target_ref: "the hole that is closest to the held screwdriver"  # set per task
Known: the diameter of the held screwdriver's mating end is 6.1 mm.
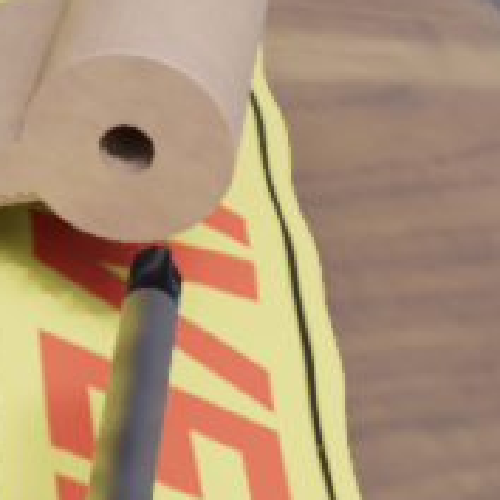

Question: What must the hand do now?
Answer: Tilt the held screwdriver's tail end 4° further from the camera, pivoting on its leading end. Shift the held screwdriver 7 mm to the left and 2 mm further from the camera. Then guide it straight in.
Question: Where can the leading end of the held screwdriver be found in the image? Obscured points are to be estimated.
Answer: [160, 248]
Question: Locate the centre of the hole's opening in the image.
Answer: [126, 150]
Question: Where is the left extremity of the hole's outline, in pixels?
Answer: [98, 142]
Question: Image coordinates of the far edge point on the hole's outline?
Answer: [120, 173]
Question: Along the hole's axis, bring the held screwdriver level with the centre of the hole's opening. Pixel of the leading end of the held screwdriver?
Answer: [183, 152]
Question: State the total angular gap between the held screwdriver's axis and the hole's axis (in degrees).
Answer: 5°
